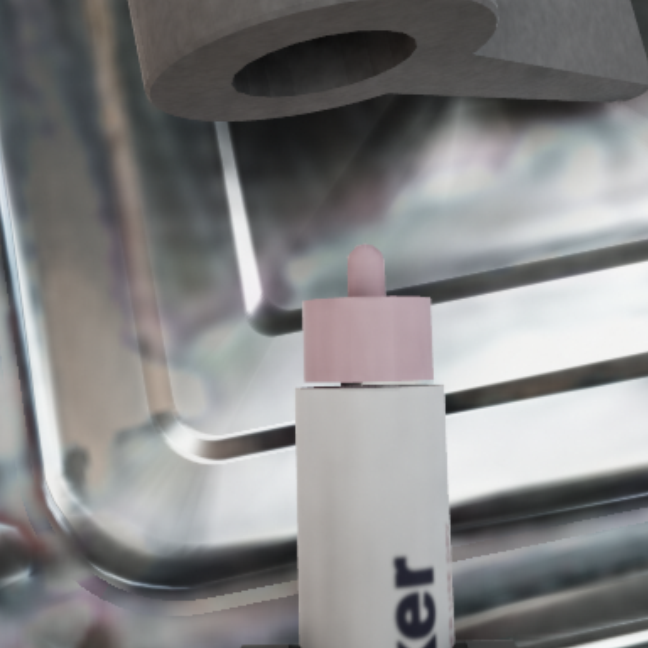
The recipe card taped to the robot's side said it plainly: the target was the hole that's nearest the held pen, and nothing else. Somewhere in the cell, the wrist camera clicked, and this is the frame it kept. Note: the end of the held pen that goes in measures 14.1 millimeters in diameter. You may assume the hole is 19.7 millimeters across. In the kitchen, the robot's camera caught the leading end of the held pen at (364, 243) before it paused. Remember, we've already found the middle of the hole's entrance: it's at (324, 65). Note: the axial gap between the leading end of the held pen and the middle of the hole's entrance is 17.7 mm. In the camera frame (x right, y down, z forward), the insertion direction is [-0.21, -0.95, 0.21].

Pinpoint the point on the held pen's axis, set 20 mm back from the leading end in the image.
(370, 427)

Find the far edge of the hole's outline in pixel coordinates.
(330, 89)

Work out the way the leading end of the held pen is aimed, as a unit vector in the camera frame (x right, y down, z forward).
[-0.02, -0.98, 0.18]

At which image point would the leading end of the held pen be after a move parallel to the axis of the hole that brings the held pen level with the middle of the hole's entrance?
(331, 94)

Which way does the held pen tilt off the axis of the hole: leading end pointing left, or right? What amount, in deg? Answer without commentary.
11° right

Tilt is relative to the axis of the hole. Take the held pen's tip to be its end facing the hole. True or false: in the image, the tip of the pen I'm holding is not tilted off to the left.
True

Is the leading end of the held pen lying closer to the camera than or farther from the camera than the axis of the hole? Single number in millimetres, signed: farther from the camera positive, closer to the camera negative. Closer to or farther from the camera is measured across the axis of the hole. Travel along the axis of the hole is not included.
12

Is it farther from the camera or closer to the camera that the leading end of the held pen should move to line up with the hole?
Closer

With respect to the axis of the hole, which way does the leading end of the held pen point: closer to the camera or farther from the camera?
Closer

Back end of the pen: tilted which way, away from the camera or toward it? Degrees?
Away from the camera, 2°
